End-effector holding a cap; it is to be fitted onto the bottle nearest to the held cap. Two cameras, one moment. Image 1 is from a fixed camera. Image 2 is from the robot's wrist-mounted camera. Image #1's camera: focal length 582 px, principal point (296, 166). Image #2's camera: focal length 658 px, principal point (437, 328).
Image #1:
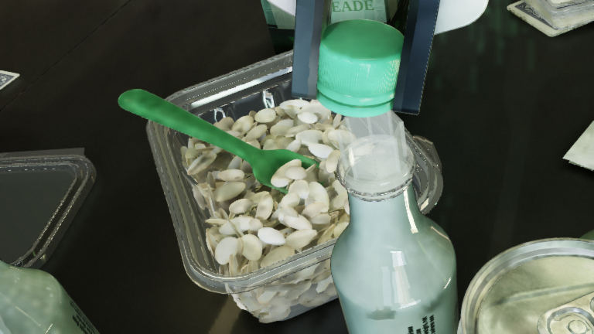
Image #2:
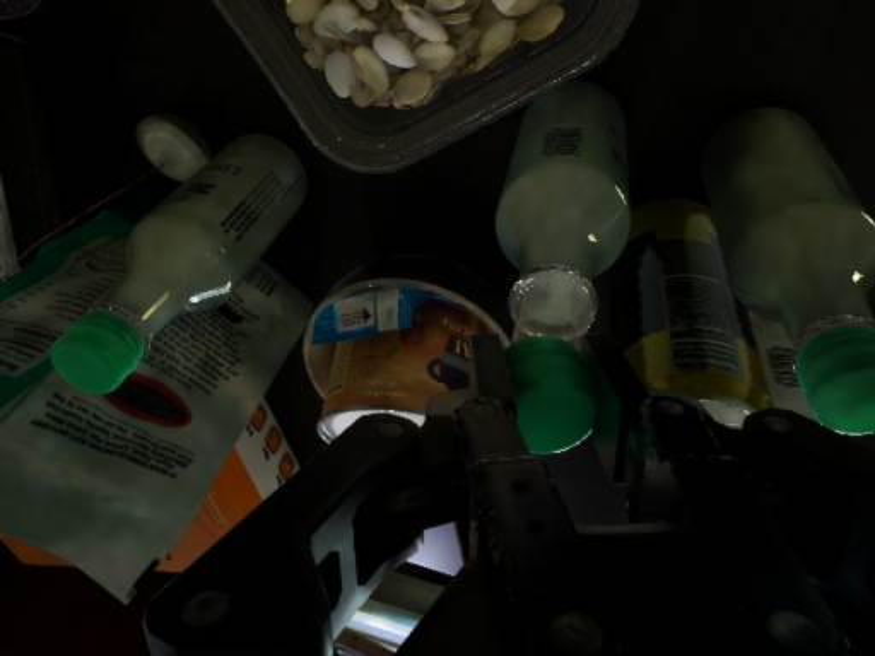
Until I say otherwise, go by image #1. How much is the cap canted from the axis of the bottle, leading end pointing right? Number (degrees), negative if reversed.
-14
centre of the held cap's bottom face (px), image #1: (356, 93)
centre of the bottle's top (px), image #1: (369, 127)
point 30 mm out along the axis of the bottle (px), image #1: (355, 44)
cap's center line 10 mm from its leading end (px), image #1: (359, 63)
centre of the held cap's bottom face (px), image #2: (537, 373)
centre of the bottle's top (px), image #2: (548, 339)
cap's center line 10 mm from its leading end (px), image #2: (543, 397)
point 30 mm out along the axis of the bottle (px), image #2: (540, 413)
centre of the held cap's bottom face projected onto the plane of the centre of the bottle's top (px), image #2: (541, 340)
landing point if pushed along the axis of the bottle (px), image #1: (363, 129)
